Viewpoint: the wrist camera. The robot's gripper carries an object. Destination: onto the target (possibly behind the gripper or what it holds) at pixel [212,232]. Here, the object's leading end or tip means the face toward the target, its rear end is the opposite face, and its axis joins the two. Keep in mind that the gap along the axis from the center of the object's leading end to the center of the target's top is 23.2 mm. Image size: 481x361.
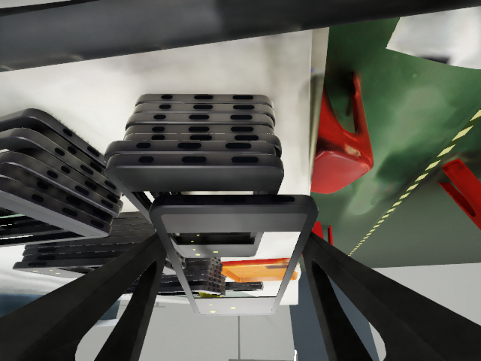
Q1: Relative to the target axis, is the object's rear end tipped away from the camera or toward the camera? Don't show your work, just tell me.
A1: Toward
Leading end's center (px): x=235, y=269
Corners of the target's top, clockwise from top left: x=94, y=166, x=289, y=166, x=255, y=257, x=182, y=258
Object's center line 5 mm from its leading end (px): x=235, y=277
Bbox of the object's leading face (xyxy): [150, 191, 317, 306]
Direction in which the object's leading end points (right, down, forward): [-0.02, -0.69, 0.72]
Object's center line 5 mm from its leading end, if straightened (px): x=235, y=277
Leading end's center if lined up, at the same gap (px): x=210, y=267
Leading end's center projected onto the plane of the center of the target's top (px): x=235, y=237
